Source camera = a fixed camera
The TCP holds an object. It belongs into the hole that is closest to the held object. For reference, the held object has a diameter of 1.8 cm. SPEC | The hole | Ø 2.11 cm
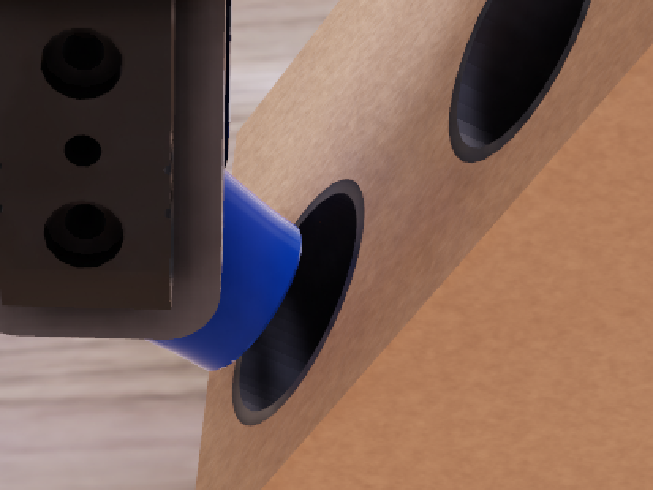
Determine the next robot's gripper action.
Swing the object's rear end 8° down in the image, pivoting on its leading end. Shift the object 1.4 mm up in the image and 3.5 mm closer to the camera. Then guide it straight in.
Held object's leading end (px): (253, 299)
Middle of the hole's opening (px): (296, 301)
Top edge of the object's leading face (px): (298, 226)
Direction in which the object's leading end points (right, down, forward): [0.80, 0.51, 0.31]
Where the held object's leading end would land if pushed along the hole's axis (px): (279, 311)
